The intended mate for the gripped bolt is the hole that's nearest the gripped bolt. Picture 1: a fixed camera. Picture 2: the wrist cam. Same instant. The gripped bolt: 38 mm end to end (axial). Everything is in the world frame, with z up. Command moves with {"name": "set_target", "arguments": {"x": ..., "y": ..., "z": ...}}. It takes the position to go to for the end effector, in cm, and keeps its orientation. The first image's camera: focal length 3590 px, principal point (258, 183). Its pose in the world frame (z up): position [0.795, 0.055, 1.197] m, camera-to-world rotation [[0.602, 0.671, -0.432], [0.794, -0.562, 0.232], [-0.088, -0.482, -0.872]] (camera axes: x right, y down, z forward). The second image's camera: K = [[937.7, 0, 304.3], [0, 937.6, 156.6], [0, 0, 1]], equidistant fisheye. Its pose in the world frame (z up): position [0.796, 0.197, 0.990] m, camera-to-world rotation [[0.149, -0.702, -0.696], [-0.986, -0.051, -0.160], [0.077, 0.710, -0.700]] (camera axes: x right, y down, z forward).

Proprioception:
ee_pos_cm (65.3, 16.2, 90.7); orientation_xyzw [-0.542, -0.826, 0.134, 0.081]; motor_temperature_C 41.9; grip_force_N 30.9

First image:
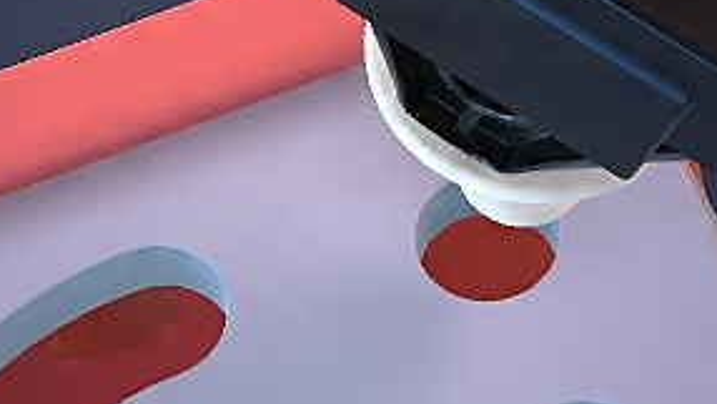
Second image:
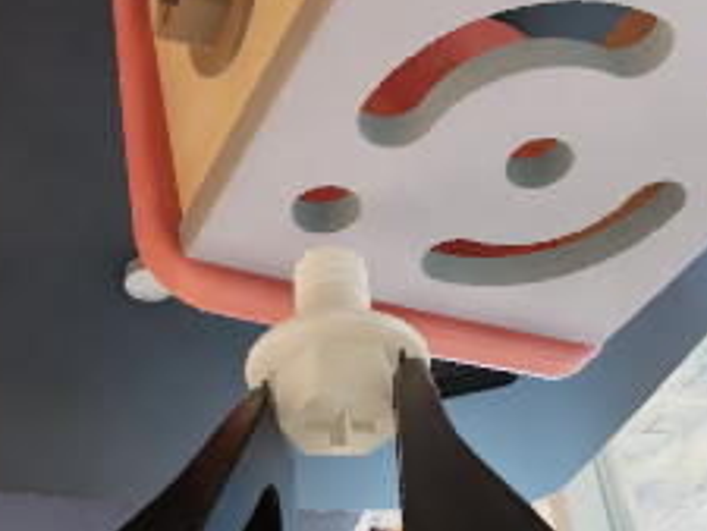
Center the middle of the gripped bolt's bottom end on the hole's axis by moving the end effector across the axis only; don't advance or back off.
{"name": "set_target", "arguments": {"x": 64.8, "y": 16.1, "z": 90.7}}
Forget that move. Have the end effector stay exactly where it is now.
{"name": "set_target", "arguments": {"x": 65.3, "y": 16.2, "z": 90.7}}
